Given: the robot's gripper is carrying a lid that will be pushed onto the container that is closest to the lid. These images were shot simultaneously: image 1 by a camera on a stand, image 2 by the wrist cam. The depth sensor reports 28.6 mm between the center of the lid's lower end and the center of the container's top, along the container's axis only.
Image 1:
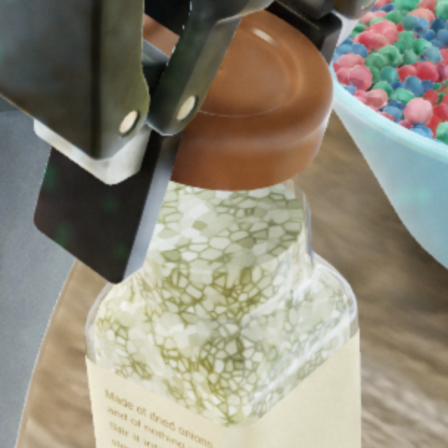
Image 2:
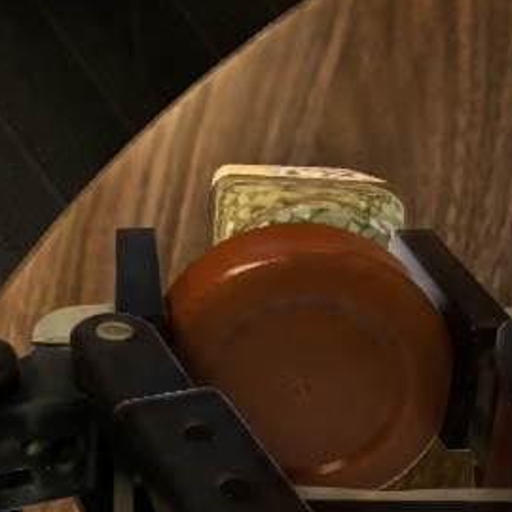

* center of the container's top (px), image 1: [215, 214]
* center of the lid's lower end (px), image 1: [203, 113]
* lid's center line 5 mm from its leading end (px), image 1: [208, 91]
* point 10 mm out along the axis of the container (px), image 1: [212, 171]
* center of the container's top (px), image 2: [315, 297]
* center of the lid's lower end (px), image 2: [289, 353]
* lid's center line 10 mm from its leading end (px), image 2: [300, 384]
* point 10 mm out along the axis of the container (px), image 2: [321, 307]
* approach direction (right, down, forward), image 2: [0.14, -0.09, 0.99]
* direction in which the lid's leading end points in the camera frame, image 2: [0.04, -0.33, 0.94]
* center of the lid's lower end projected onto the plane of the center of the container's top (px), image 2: [278, 318]
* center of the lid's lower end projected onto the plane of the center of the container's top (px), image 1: [212, 239]
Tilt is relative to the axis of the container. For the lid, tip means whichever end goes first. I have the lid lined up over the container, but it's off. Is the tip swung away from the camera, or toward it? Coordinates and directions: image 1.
Away from the camera.
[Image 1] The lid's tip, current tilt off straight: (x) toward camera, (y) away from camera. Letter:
y
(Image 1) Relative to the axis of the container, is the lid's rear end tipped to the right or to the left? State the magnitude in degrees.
right, 14 degrees
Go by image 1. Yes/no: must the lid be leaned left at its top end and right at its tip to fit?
yes
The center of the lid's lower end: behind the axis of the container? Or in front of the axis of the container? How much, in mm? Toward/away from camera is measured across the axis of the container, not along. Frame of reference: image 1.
in front, 7.9 mm
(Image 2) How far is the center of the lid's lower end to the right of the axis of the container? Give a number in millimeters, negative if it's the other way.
-6.8
